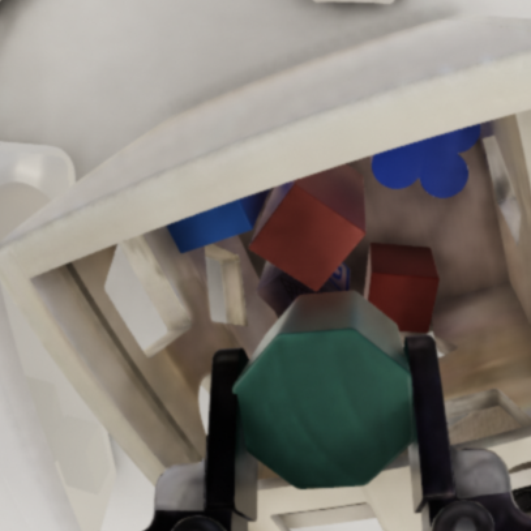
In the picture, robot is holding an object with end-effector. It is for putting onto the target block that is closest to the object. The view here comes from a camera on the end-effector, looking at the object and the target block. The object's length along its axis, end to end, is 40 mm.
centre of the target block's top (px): (305, 241)
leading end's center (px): (333, 356)
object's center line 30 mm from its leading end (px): (326, 398)
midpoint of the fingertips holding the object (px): (324, 353)
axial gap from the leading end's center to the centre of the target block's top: 39.1 mm
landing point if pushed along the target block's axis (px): (338, 286)
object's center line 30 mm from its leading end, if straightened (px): (327, 434)

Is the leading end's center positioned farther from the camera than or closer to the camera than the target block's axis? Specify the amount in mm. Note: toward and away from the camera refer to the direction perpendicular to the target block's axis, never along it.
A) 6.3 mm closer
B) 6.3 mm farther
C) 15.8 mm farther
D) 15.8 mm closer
C

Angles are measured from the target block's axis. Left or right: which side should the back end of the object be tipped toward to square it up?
Right

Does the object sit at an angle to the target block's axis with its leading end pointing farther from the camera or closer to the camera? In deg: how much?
farther, 20°

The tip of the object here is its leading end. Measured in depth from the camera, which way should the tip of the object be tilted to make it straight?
Toward the camera

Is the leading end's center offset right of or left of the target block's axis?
right

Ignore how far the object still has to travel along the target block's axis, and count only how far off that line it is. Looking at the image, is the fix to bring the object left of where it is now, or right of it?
The fix is to bring it left.
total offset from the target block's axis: 20.5 mm
